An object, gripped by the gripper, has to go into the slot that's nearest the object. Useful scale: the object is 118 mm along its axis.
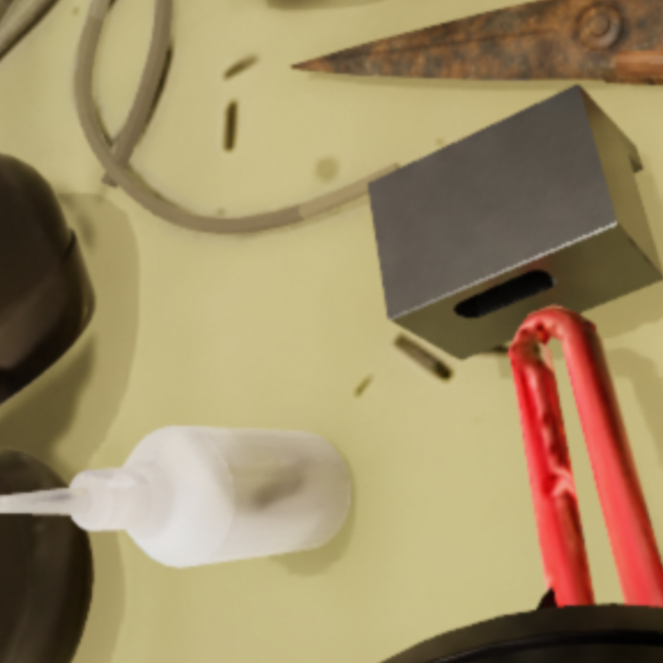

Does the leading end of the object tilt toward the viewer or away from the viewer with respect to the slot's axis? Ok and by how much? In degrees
away, 2.6°
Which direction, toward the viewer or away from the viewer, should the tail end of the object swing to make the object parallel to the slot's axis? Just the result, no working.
away
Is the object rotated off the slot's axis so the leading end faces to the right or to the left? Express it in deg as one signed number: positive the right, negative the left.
1.4
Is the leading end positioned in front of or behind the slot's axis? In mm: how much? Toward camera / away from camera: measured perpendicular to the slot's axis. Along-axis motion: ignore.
behind, 5.2 mm
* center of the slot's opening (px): (502, 295)
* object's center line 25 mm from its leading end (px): (564, 407)
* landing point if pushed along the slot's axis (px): (541, 297)
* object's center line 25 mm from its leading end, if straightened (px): (567, 408)
